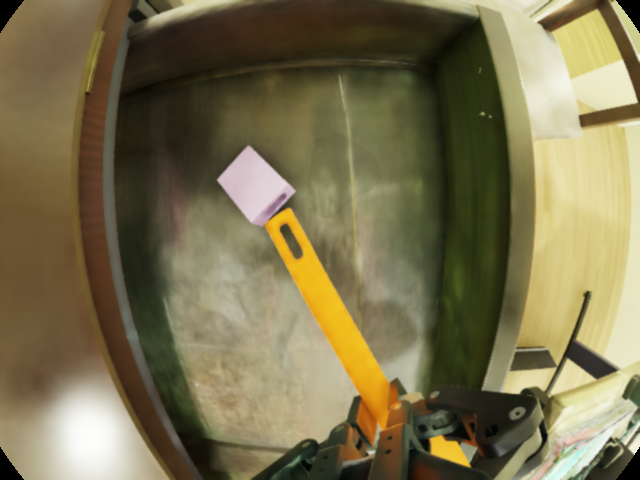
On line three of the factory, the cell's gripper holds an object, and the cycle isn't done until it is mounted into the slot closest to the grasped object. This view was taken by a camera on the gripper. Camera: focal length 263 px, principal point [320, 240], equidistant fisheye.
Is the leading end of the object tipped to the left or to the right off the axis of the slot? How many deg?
13 degrees right
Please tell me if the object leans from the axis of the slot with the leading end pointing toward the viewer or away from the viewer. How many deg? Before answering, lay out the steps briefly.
If it were straight, the object would be seen about 62° from end-on
It's seen about 68° from end-on
Its back end leans 68 - 62 = 6° away from the viewer, so its leading end points toward the viewer
So: 6 degrees toward
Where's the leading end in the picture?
[276, 215]
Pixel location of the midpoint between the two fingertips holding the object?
[383, 399]
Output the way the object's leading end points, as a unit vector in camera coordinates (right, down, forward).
[-0.49, -0.84, 0.22]
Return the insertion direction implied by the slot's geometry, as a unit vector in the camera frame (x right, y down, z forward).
[-0.66, -0.69, 0.30]
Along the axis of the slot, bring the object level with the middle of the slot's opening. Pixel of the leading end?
[270, 208]
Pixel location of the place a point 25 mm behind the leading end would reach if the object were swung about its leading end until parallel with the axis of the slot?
[300, 241]
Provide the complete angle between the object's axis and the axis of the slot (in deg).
14
